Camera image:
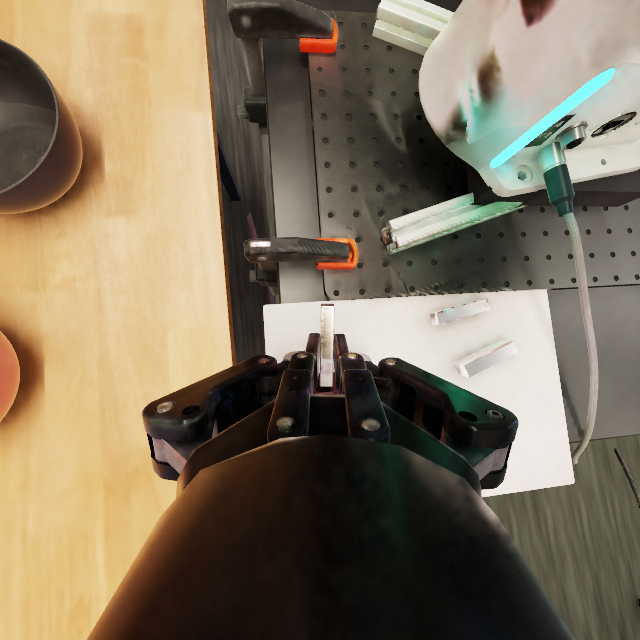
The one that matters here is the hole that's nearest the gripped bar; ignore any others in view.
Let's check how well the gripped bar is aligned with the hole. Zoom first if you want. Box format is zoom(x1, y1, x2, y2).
zoom(280, 310, 380, 410)
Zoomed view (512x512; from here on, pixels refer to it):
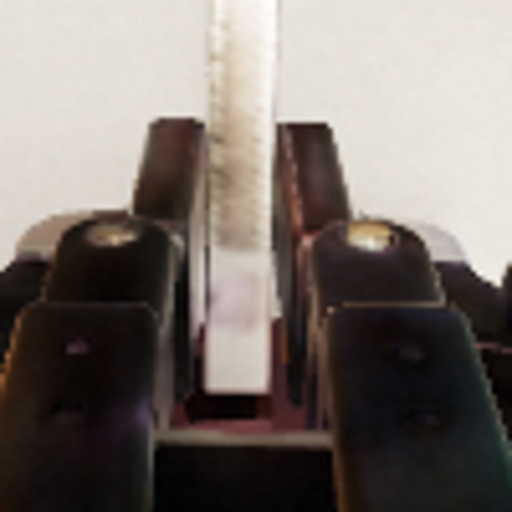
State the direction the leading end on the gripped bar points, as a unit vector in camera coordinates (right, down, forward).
[-0.01, 0.98, 0.20]
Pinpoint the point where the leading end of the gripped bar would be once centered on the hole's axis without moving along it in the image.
(224, 378)
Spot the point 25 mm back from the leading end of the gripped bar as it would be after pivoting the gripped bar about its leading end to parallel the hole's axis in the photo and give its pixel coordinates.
(238, 220)
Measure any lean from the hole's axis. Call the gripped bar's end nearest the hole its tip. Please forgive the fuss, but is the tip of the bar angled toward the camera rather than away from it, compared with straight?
Yes
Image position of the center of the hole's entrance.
(224, 386)
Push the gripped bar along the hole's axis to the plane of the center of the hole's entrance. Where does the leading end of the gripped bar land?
(236, 385)
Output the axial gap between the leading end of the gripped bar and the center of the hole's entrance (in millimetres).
1.3
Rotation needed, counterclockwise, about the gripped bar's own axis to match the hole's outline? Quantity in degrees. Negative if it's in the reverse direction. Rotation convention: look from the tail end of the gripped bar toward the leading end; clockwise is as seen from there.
8
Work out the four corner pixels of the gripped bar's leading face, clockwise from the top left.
(203, 359), (267, 360), (270, 396), (203, 395)
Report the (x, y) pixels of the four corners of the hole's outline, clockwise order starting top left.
(175, 357), (258, 351), (276, 417), (187, 424)
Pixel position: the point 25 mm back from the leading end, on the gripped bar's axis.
(239, 206)
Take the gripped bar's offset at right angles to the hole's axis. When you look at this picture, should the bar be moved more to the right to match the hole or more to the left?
left
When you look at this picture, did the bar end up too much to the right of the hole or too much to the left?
right
